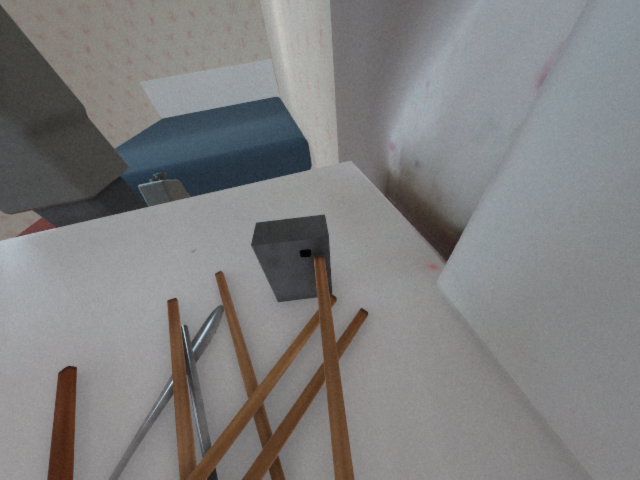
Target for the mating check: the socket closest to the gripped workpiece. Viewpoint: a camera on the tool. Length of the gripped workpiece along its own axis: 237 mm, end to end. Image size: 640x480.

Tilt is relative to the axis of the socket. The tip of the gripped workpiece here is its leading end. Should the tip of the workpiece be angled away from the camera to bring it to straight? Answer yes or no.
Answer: yes
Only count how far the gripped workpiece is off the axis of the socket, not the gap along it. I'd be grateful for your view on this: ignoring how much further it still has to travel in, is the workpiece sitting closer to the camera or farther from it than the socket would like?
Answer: farther
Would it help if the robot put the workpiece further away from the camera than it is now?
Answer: No
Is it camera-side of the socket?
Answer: No.
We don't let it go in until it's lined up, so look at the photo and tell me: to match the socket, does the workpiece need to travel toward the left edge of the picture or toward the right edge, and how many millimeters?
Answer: Toward the left edge, 9.4 mm
